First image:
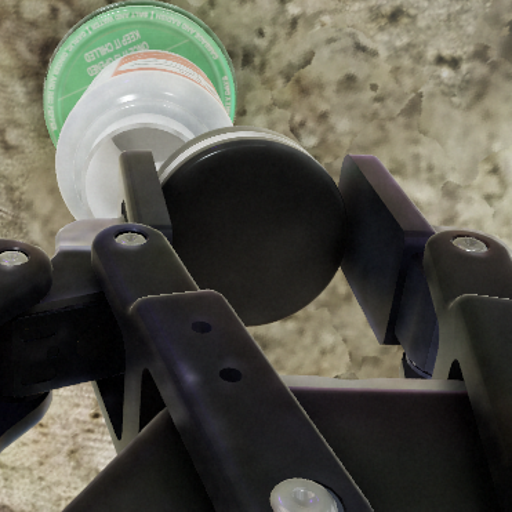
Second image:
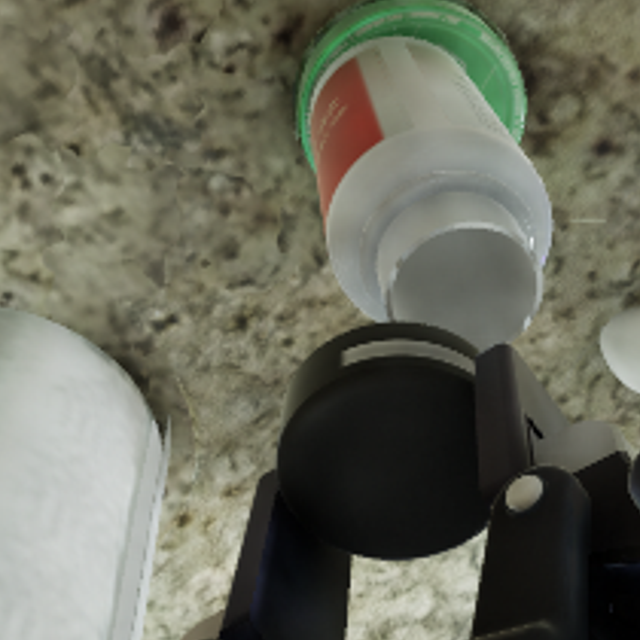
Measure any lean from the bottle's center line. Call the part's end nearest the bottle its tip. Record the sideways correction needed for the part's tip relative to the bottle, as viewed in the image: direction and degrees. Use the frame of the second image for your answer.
Left, 5°
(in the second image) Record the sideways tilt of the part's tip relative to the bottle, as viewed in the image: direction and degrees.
Right, 5°
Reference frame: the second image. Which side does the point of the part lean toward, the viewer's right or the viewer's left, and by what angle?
The viewer's right, 5°
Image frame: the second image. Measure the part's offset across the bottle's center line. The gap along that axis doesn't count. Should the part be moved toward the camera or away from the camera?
toward the camera
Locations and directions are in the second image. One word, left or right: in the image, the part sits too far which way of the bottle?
left
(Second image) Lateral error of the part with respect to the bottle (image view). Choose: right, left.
Left
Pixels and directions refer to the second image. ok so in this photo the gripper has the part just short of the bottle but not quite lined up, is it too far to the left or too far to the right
too far to the left
